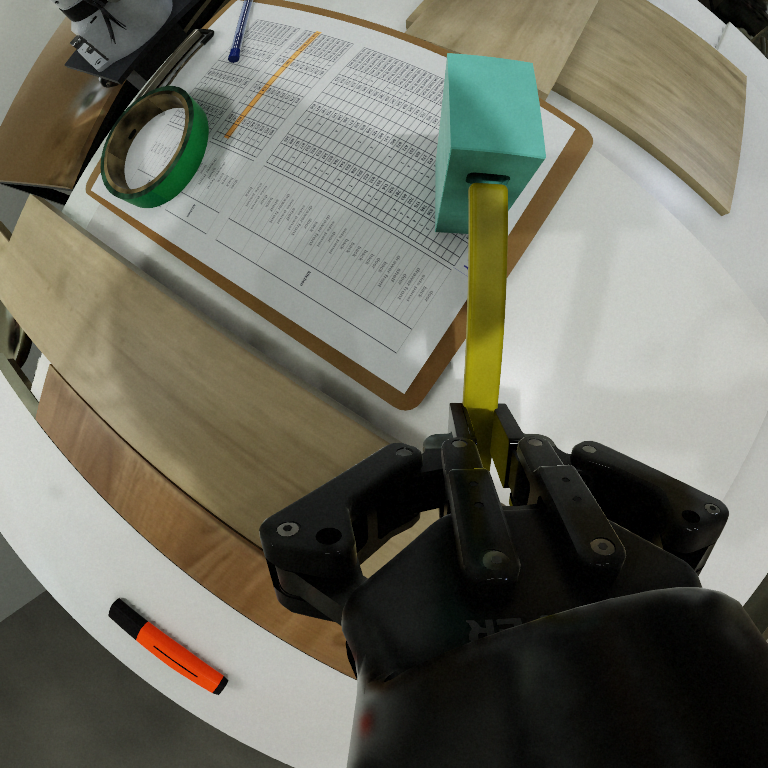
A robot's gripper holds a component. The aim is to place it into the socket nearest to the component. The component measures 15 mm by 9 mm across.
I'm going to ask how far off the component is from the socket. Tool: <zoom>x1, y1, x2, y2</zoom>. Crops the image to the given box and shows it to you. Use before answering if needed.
<zoom>390, 160, 570, 340</zoom>
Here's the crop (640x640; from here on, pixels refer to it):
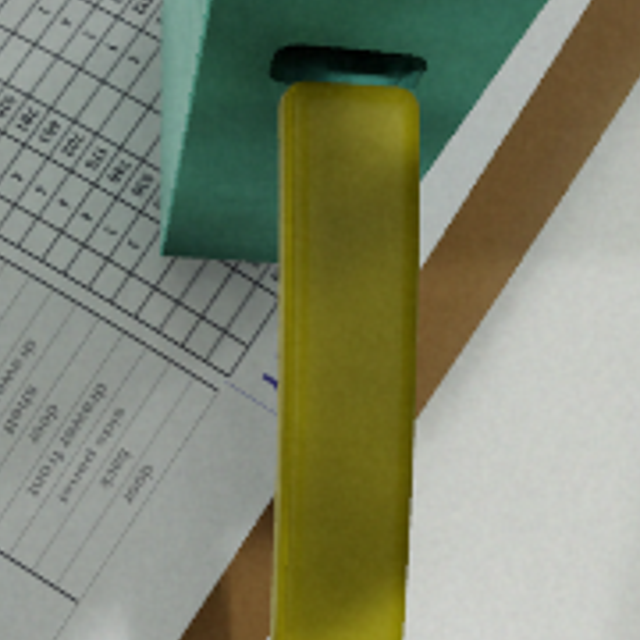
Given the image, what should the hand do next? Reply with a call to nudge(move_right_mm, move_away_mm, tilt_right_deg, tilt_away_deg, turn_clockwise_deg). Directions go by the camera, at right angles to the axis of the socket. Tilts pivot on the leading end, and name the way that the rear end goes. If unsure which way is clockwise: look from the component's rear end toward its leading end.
nudge(0.0, -2.2, 1, -14, 0)
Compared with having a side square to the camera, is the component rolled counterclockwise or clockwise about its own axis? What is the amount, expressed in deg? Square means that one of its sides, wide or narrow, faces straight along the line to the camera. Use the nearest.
10° clockwise
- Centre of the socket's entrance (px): (347, 69)
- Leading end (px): (348, 86)
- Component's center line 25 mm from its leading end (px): (348, 306)
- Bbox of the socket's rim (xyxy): [265, 42, 433, 95]
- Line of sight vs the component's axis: 80°
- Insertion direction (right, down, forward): [0.03, -0.99, -0.10]
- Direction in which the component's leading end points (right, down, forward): [-0.01, -0.94, -0.34]
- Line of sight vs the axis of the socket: 65°
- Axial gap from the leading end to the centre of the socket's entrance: 1.2 mm
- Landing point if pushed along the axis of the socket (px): (347, 77)
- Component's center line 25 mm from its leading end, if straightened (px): (352, 298)
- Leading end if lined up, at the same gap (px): (348, 78)
